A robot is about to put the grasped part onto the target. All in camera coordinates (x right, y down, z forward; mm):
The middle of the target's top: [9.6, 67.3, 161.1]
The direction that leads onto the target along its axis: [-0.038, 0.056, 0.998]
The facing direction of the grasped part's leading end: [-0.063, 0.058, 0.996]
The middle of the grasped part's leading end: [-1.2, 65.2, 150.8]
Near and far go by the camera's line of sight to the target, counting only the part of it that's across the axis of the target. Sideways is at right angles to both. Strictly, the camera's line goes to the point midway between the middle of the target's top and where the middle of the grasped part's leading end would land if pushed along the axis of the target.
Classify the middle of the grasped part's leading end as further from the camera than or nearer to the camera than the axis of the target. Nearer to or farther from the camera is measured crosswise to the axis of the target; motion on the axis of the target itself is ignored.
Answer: Nearer

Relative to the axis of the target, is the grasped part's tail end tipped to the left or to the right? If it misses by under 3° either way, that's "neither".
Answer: neither

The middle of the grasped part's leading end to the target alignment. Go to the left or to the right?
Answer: Right
